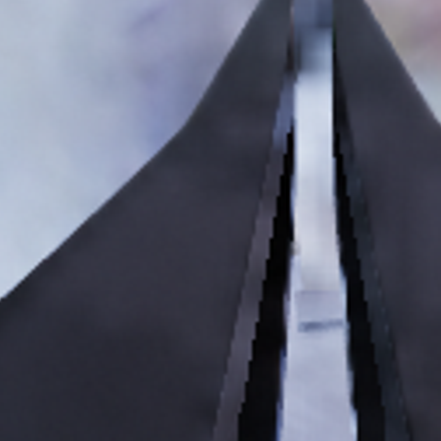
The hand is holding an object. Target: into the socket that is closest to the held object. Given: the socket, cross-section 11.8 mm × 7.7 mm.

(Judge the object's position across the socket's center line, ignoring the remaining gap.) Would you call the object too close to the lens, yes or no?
No
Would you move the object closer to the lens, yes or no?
Yes
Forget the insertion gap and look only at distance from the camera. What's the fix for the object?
Move it toward the camera.
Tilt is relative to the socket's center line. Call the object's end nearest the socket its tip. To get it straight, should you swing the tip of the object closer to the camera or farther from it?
farther
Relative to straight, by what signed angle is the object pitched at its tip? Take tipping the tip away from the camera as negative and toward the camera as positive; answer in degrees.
+3°
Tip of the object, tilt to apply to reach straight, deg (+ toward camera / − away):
-3°
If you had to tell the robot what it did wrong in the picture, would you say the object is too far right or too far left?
I'd say it's too far left.
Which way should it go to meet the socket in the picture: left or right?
Right
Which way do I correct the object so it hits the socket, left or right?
right
